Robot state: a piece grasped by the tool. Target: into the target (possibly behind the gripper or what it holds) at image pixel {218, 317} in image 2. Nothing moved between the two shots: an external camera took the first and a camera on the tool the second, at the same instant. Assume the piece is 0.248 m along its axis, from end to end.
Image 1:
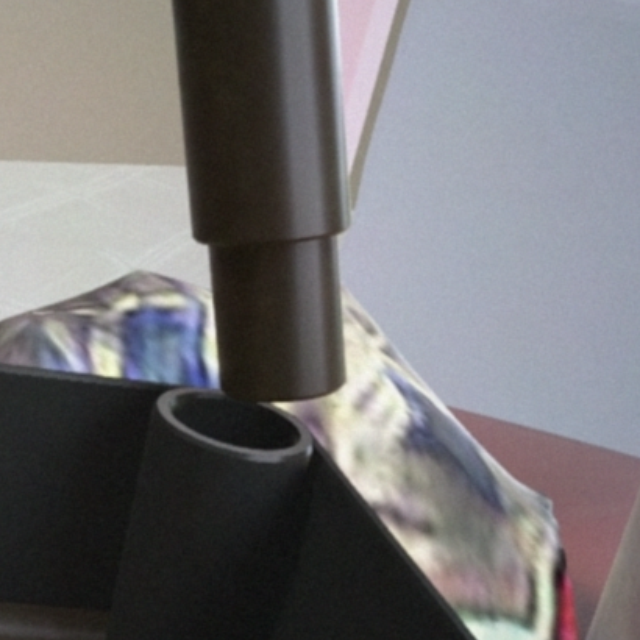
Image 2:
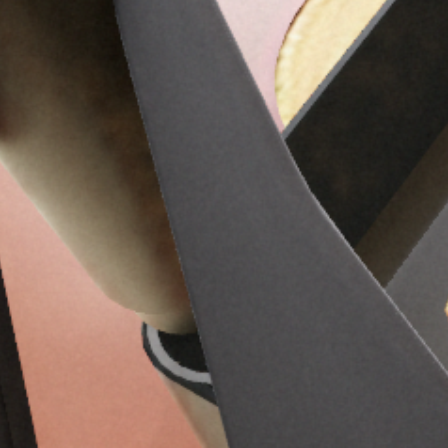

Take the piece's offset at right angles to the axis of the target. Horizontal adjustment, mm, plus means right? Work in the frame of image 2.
2 mm
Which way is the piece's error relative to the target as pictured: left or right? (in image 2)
Left
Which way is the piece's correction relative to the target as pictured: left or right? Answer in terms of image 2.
Right
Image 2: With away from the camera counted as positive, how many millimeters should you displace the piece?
-4 mm
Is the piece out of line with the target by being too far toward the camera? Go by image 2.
No
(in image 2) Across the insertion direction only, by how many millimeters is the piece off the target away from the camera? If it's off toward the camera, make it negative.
+4 mm
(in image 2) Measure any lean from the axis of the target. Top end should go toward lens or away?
away
